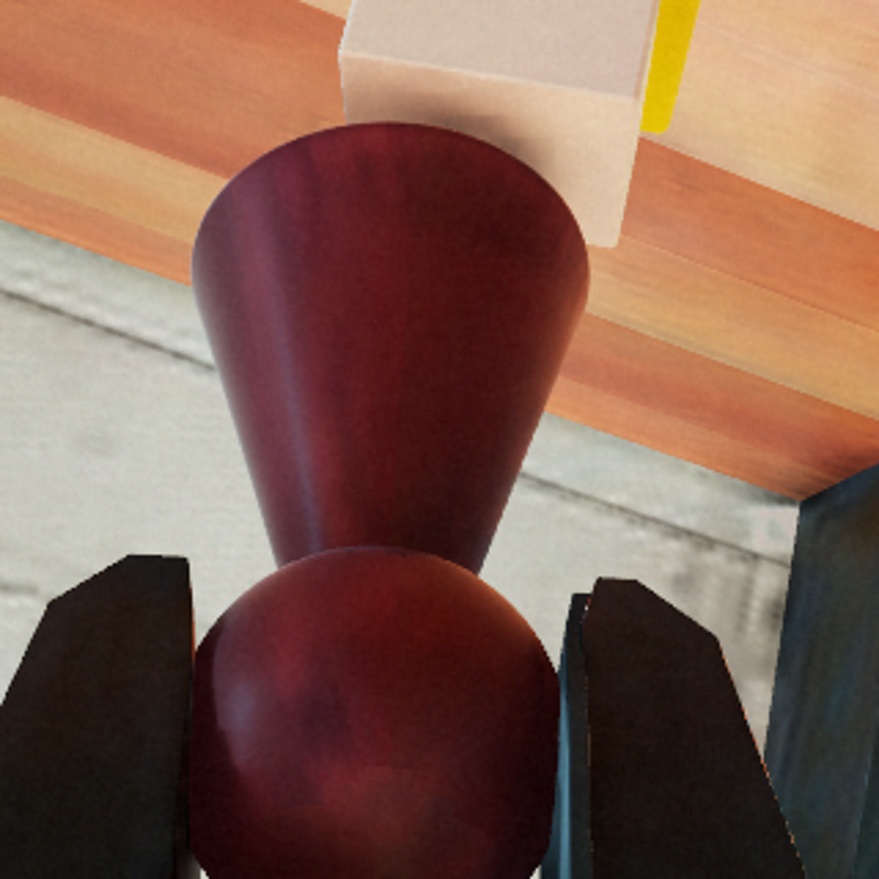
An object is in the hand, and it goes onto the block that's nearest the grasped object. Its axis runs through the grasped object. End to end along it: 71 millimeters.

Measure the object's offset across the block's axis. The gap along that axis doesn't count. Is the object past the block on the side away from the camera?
Yes

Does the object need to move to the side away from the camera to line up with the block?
No

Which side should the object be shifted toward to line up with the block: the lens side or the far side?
the lens side

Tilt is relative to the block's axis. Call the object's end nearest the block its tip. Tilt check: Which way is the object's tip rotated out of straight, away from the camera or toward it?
The tip is rotated 21° away from the camera.

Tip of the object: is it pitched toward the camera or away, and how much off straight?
Away, 21°

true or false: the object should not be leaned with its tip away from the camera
true

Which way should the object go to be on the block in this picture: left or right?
right

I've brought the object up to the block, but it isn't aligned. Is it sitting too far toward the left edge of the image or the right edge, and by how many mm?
The left edge, 6 mm

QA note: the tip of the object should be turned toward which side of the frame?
Right

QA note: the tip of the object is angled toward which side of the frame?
Left
